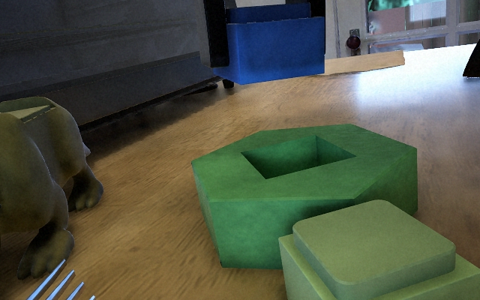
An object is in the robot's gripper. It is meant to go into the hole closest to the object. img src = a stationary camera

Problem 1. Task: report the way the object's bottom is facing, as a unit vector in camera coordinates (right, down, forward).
[0.07, 0.94, 0.34]

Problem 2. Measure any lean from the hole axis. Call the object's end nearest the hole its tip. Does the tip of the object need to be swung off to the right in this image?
Yes.

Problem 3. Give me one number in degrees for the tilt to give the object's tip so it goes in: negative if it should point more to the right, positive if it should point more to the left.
-5°

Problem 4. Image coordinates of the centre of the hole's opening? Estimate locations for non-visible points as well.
(293, 154)

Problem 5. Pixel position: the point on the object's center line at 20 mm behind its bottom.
(262, 18)

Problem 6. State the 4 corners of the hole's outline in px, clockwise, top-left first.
(240, 152), (315, 134), (357, 156), (265, 179)

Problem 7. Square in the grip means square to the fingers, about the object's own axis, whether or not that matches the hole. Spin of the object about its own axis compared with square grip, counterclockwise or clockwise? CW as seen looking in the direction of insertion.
counterclockwise

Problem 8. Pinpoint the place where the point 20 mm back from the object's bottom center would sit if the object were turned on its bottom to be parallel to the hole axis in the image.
(258, 18)

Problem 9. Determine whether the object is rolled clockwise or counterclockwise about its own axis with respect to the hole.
counterclockwise

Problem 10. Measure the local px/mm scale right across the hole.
2.7

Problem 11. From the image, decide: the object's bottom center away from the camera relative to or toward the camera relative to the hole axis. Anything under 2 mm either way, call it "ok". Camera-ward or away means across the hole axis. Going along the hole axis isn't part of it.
away

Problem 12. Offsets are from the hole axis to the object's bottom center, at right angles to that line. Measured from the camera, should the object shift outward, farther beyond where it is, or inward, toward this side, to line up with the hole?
Inward

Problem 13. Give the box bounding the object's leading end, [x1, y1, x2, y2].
[213, 65, 325, 85]

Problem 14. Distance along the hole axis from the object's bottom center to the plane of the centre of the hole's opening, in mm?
30 mm

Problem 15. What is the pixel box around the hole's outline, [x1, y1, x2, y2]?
[240, 134, 357, 179]

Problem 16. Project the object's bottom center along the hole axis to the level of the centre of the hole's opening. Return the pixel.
(275, 147)

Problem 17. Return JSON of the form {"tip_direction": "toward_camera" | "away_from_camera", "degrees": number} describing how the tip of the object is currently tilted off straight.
{"tip_direction": "away_from_camera", "degrees": 2}

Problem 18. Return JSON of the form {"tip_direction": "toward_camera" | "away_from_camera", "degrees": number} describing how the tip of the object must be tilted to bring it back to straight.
{"tip_direction": "toward_camera", "degrees": 2}

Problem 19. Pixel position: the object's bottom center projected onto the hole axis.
(284, 74)

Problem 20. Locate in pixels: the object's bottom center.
(265, 73)
